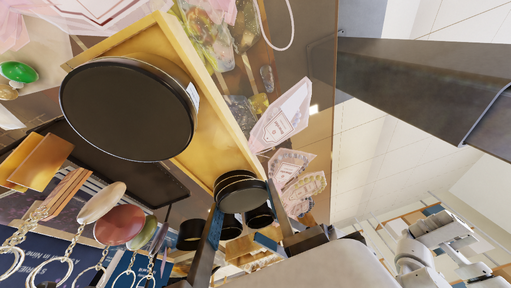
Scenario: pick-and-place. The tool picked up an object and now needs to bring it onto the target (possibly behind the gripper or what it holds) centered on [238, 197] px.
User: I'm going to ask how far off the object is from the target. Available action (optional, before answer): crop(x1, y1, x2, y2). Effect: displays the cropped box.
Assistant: crop(180, 110, 290, 220)
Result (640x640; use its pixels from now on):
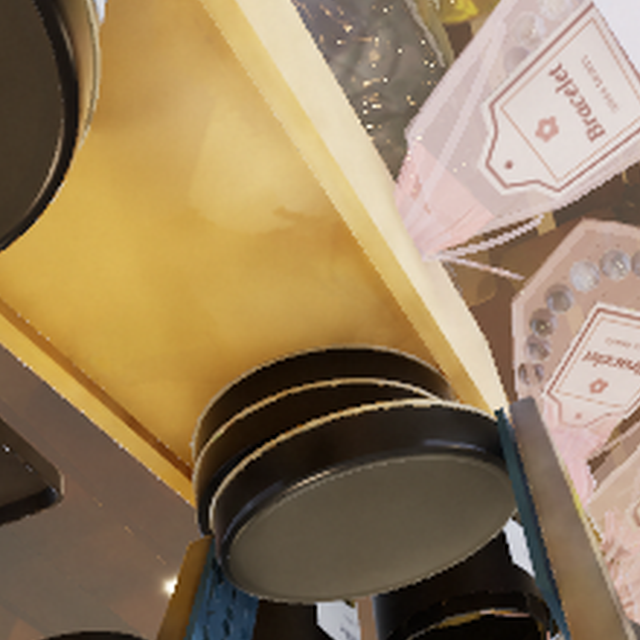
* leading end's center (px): (368, 489)
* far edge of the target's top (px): (351, 581)
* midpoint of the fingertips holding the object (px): (376, 505)
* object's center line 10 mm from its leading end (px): (377, 532)
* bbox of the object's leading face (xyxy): [210, 398, 513, 564]
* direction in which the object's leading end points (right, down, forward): [-0.26, -0.68, 0.69]
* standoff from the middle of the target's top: 0.0070 m
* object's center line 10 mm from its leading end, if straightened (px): (374, 530)
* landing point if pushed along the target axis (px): (363, 462)
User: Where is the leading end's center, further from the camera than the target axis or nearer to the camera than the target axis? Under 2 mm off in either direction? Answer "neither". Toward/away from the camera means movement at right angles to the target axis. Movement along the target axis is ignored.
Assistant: nearer
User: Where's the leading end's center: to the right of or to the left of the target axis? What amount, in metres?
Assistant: right, 0.0068 m
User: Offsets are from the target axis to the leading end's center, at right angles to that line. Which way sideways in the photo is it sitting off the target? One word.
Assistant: right
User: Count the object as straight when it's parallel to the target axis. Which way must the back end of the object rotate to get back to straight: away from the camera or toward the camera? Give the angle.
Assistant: Toward the camera, 7°
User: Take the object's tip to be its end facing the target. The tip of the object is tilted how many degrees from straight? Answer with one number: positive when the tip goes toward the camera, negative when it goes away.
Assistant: +7°
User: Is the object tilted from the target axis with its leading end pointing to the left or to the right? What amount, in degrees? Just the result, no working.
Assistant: left, 3 degrees
